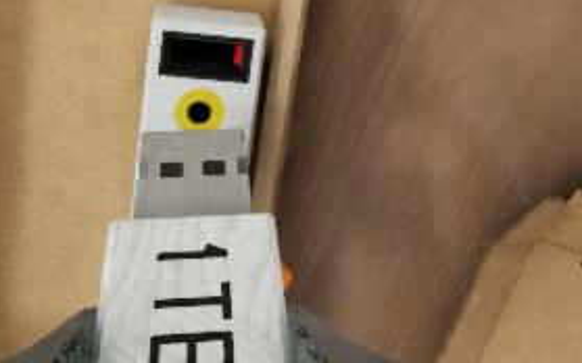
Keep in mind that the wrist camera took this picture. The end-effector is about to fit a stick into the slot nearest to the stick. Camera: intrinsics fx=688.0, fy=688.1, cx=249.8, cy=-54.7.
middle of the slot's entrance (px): (206, 57)
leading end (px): (193, 141)
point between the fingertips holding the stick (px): (192, 331)
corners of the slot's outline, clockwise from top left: (166, 34), (250, 42), (245, 79), (162, 71)
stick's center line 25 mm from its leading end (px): (193, 201)
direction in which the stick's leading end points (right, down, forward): [-0.07, -0.48, 0.87]
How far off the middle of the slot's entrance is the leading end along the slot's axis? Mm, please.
Can't tell exactly from this far: probably 83 to 117 mm. A closer look would help.
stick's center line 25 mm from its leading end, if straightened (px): (193, 178)
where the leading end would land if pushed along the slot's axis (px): (193, 55)
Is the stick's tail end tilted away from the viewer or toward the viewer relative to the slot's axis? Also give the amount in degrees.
20° away
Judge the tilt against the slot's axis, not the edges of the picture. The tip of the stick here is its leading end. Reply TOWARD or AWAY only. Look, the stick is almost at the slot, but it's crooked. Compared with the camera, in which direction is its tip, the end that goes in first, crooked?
TOWARD
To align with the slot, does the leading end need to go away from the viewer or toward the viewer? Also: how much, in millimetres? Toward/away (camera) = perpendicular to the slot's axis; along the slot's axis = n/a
1 mm away
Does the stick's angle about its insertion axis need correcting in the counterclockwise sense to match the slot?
No.
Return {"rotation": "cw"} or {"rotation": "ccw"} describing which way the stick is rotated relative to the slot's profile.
{"rotation": "ccw"}
